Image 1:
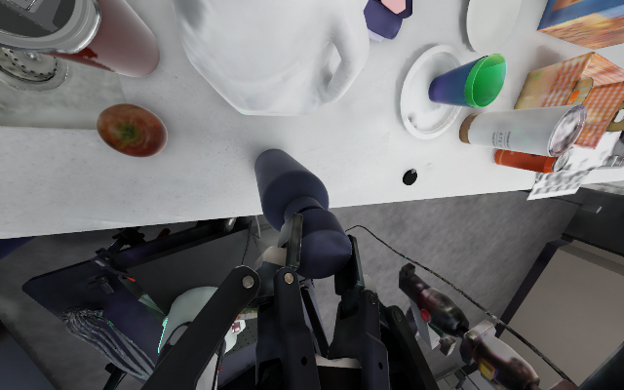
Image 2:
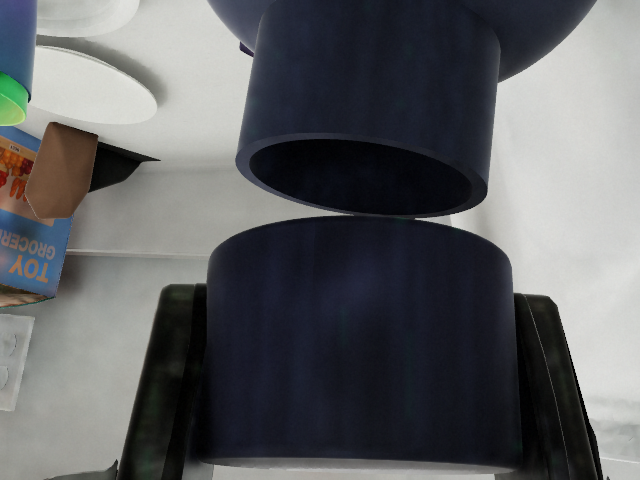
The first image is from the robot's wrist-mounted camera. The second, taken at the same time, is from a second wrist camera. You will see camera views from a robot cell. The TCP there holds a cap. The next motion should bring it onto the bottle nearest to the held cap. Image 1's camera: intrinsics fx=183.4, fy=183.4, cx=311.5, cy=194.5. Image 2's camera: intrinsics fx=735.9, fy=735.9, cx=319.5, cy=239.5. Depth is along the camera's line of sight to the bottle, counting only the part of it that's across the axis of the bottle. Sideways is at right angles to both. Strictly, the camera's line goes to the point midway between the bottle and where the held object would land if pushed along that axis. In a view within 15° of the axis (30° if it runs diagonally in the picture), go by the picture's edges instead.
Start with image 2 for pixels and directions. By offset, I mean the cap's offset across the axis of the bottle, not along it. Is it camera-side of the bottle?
No.

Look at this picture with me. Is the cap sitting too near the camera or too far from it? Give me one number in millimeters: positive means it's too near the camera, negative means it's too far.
-1.0 mm

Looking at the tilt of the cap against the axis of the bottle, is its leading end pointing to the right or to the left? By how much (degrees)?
Left, 6 degrees

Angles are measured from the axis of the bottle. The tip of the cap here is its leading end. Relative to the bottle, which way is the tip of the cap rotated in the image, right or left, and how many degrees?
Left, 6 degrees

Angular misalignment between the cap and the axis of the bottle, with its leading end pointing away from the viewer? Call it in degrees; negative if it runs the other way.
6

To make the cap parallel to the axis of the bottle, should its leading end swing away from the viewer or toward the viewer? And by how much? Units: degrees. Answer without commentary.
Toward, 6 degrees
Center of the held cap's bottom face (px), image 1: [314, 231]
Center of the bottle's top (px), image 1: [310, 225]
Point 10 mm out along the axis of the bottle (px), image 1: [313, 231]
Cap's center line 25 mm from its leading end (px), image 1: [320, 253]
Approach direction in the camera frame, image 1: [-0.32, -0.36, 0.88]
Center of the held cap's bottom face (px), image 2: [358, 266]
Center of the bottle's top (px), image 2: [359, 182]
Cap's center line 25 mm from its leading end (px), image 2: [355, 448]
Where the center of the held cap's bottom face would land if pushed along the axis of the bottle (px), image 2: [369, 185]
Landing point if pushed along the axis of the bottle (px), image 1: [309, 224]
